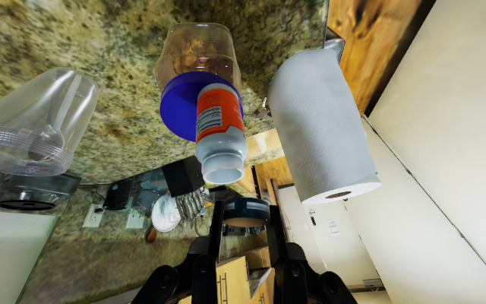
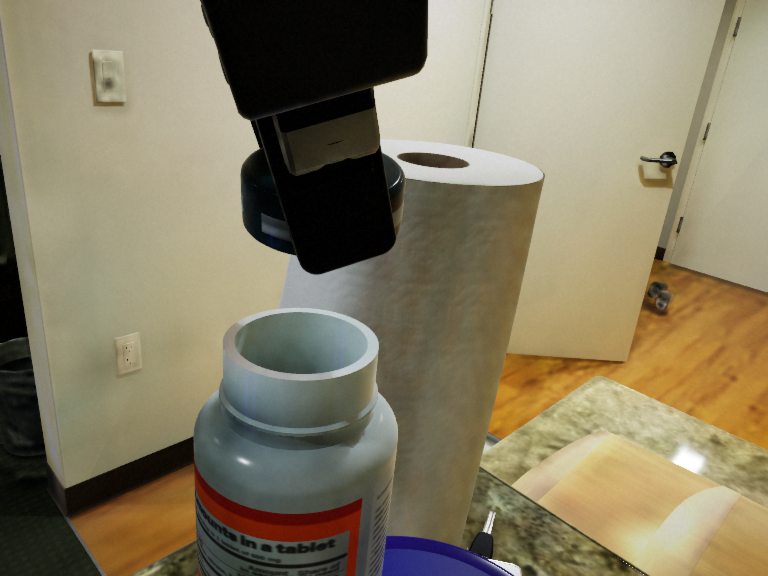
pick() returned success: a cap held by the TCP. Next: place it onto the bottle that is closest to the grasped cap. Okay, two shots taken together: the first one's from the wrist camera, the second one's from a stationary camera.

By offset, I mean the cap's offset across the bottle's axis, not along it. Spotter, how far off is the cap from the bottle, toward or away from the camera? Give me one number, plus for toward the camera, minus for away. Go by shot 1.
-9.2 mm

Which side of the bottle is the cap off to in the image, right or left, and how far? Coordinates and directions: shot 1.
Right, 15.8 mm

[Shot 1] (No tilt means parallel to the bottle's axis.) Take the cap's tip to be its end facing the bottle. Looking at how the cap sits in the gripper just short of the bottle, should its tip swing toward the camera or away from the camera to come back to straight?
Its tip should swing 4.7° toward the camera.

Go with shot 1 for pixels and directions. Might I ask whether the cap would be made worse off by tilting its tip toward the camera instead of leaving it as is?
No

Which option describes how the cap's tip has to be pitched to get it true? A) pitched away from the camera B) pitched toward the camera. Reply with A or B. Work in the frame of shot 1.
B

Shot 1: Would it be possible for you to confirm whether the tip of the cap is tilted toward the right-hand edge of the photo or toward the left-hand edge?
It is tilted toward the right-hand edge.

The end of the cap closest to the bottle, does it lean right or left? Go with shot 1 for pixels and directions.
It leans right.
